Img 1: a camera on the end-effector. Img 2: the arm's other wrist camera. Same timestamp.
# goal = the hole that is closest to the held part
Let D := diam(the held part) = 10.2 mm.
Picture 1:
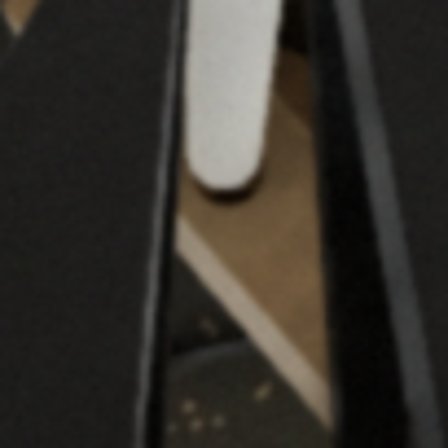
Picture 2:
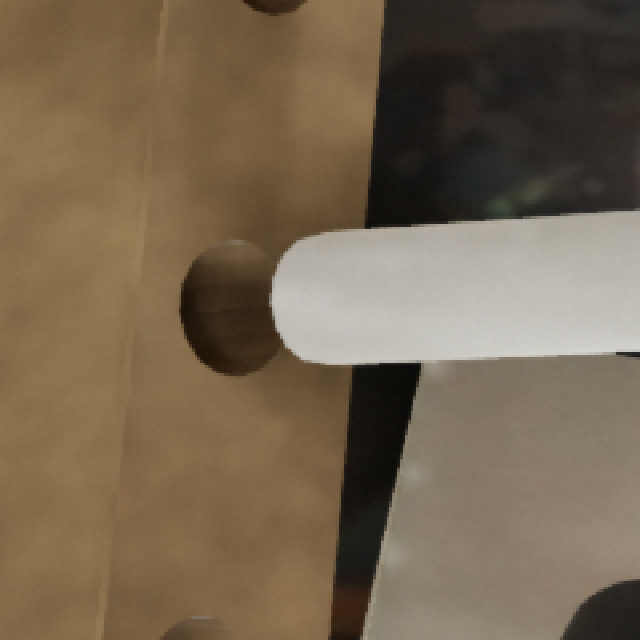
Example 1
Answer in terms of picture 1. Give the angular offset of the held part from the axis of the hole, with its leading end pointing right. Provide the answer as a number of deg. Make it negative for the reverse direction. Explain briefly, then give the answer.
Leading end at (223, 154)
50 mm back along its center line: (230, 39)
If it were straight, that would be at (203, 57)
The difference has a component of 27.3 px right
At about 8.65 px/mm, that's 27.3 / 8.65 = 3.2 mm
Its tail end leans asin(3.2 / 50) = 4° that way, so its leading end points left
Answer: -4
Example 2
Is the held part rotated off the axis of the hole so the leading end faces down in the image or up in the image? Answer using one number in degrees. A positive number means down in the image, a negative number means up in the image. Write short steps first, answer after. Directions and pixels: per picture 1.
Leading end at (223, 154)
50 mm back along its center line: (230, 39)
If it were straight, that would be at (203, 57)
The difference has a component of 17.0 px up in the image
At about 8.35 px/mm, that's 17.0 / 8.35 = 2.0 mm
Its tail end leans asin(2.0 / 50) = 2° that way, so its leading end points down in the image
Answer: 2
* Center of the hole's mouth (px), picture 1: (227, 168)
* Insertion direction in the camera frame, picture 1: [0.09, 0.38, 0.92]
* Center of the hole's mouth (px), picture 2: (235, 307)
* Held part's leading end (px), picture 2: (317, 299)
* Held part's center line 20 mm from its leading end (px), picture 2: (517, 287)
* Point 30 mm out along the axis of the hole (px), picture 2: (510, 282)
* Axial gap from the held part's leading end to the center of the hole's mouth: 9.5 mm
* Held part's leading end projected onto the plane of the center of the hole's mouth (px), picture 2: (233, 306)
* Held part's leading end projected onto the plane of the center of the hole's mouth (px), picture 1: (226, 168)
